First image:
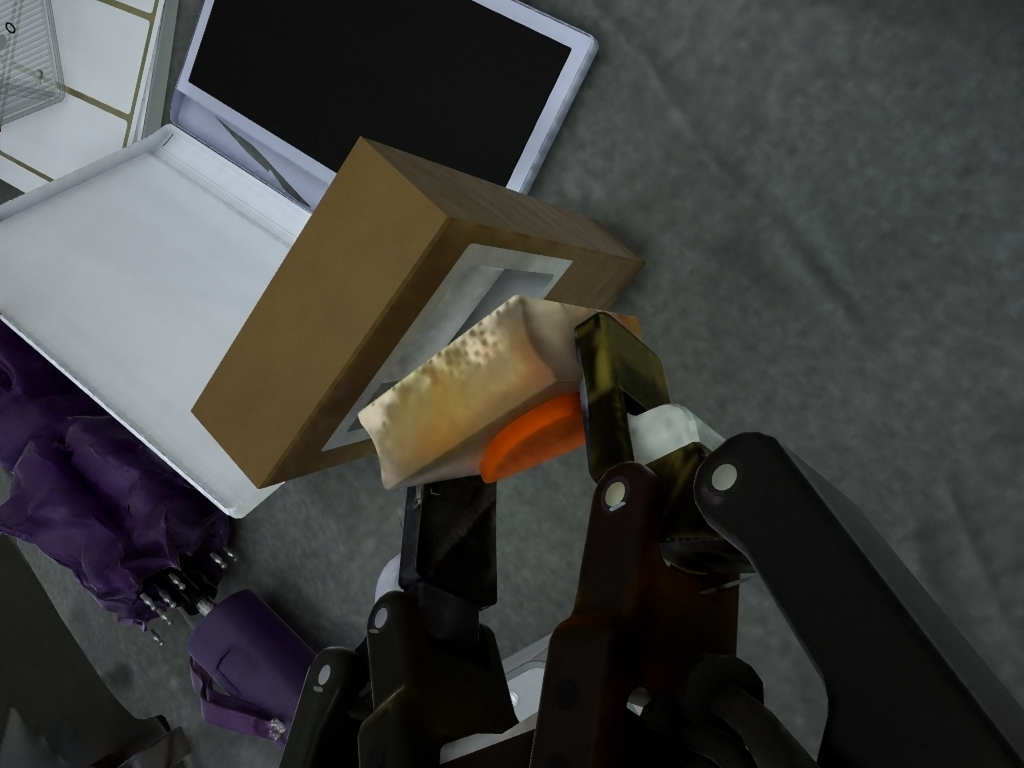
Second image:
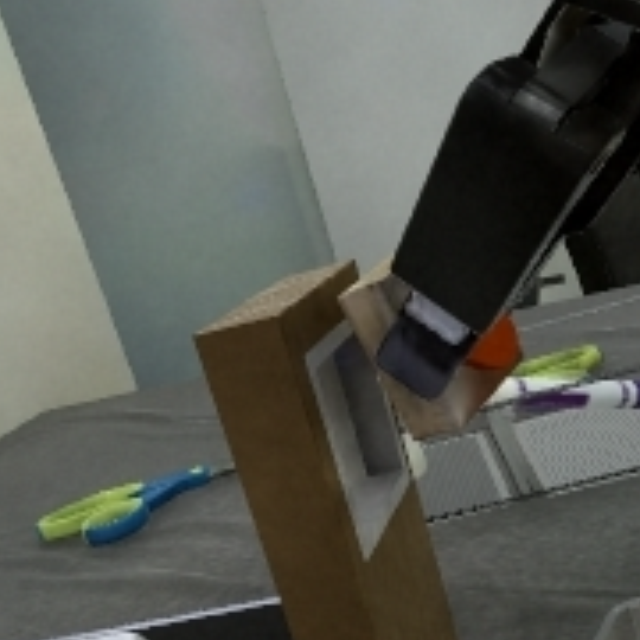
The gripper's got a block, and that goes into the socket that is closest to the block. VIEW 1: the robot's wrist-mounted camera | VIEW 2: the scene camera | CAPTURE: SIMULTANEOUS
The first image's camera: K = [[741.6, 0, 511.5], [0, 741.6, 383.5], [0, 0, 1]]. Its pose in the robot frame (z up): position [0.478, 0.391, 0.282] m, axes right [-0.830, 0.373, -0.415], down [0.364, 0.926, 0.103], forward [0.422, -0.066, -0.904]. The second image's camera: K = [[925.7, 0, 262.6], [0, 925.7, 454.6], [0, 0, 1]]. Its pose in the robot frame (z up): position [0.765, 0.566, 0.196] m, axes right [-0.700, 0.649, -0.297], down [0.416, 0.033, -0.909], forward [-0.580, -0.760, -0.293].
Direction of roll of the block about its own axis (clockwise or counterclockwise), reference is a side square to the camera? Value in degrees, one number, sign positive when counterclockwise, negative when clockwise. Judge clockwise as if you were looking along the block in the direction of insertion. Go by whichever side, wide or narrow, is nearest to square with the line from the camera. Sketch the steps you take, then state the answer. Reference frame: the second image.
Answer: Across its leading end, its midline runs from (375, 267) to (447, 405)
Square to the camera, that would run from (386, 261) to (438, 413)
So it's rolled about 15° counterclockwise
So: 15
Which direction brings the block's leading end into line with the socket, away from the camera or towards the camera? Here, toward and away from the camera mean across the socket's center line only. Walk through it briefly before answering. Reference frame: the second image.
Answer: The second image: leading end at (412, 337), socket at (364, 425)
The first image: leading end at (502, 361), socket at (459, 347)
Let g be the gap along the axis, d the offset away from the second image's camera, and s the offset downward in the second image
s ≈ -24.0 mm
In the second image it looks 19.4 mm out along the axis: 0.94 g + 0.33 d + 0.01 s = 19.4
In the first image it looks -4.6 mm across the axis (down is positive): -0.99 d - 0.11 s = -4.6
Solving: g = 18.3 mm, d = 7.3 mm
So: towards
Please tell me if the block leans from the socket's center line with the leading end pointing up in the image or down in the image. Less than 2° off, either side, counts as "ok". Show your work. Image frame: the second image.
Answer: Leading end at (412, 337)
10 mm back along its center line: (437, 328)
If it were straight, that would be at (443, 331)
The difference has a component of 3.1 px up in the image
At about 3.27 px/mm, that's 3.1 / 3.27 = 0.9 mm
Its back end leans asin(0.9 / 10) = 5° that way, so its leading end points down in the image
So: down
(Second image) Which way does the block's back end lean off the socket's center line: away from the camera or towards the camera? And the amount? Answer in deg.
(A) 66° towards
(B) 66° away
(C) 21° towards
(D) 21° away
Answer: C
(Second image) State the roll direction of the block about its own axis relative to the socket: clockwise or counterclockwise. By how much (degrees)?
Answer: counterclockwise, 5°
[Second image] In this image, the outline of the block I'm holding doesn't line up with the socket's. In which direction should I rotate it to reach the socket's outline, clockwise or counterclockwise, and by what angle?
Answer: Clockwise, 5°.
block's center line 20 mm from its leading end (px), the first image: (537, 441)
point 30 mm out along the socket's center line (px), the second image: (457, 408)
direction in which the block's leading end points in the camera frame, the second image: [-0.66, 0.19, 0.72]
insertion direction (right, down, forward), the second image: [-0.89, 0.15, 0.43]
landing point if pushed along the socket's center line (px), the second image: (357, 349)
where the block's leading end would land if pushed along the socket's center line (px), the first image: (448, 308)
